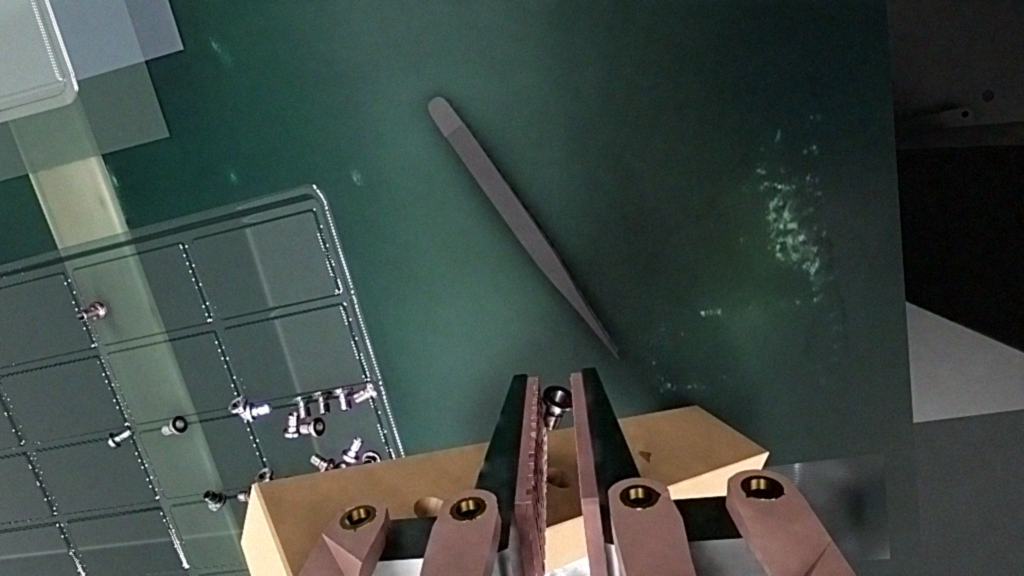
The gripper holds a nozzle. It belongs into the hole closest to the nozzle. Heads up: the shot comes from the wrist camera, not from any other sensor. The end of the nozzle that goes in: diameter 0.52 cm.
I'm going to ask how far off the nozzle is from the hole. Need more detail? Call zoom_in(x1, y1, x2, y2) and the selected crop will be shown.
zoom_in(450, 370, 610, 530)
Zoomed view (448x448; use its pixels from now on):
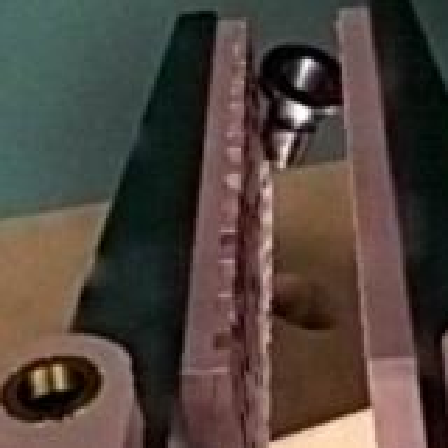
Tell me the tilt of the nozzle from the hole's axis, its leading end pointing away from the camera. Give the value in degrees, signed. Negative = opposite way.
15
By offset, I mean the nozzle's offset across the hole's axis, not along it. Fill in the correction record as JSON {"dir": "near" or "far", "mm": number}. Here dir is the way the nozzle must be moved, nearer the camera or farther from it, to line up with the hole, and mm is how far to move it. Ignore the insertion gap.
{"dir": "far", "mm": 5.3}
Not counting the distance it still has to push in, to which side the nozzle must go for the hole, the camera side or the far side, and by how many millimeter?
To the far side, 5.3 mm.
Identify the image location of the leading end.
(280, 149)
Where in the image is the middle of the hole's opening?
(301, 301)
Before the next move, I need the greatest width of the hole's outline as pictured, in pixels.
89 px
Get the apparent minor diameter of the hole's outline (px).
48 px
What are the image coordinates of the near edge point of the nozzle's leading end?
(273, 166)
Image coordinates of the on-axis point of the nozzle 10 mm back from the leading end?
(306, 77)
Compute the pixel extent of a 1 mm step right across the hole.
9.6
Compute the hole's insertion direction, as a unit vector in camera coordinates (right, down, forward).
[-0.29, 0.92, 0.26]
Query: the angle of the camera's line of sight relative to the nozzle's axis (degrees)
48°
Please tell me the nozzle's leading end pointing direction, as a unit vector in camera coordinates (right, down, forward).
[-0.22, 0.84, 0.50]
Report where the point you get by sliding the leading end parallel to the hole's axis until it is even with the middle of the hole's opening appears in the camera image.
(226, 299)
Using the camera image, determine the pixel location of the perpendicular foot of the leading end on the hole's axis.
(356, 155)
